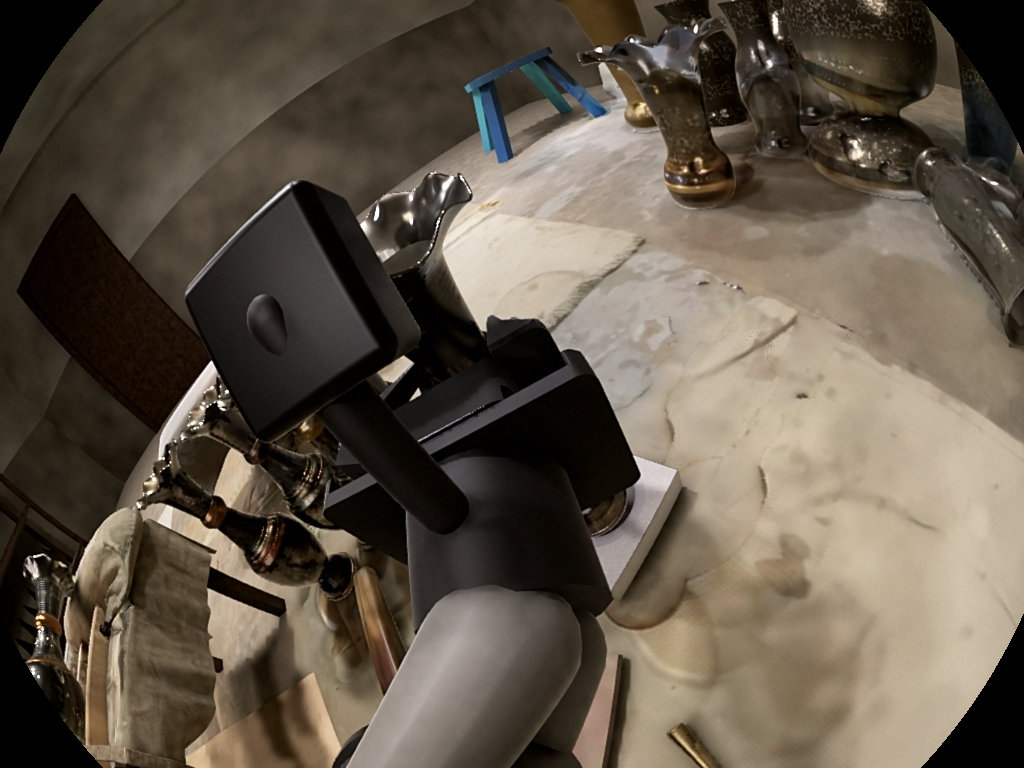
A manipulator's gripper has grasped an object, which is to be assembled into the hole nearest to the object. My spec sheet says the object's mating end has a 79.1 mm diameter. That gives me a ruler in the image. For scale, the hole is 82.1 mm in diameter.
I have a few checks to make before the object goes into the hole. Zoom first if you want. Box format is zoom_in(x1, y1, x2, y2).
zoom_in(330, 240, 720, 630)
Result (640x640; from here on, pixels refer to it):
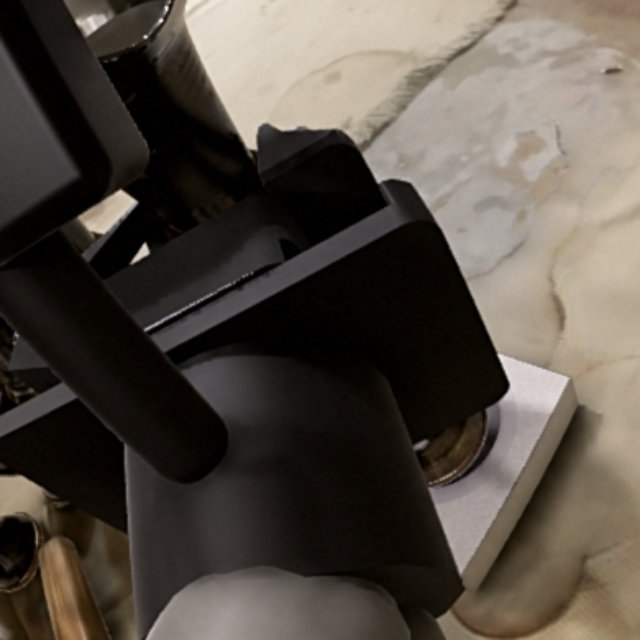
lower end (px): [423, 426]
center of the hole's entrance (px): [433, 423]
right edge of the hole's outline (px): [499, 406]
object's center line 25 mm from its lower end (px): [410, 412]
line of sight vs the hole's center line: 29 degrees
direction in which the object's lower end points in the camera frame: [0.44, 0.56, 0.70]
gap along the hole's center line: 5.7 mm
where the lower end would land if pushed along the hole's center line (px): [426, 429]
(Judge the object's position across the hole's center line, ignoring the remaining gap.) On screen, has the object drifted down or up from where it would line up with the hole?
Down
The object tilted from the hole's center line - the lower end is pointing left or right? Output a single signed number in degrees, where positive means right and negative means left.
-1
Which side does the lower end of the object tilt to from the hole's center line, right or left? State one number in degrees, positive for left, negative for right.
1
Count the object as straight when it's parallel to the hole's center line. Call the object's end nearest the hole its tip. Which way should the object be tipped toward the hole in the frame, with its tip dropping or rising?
dropping
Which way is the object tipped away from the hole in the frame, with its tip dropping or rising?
rising
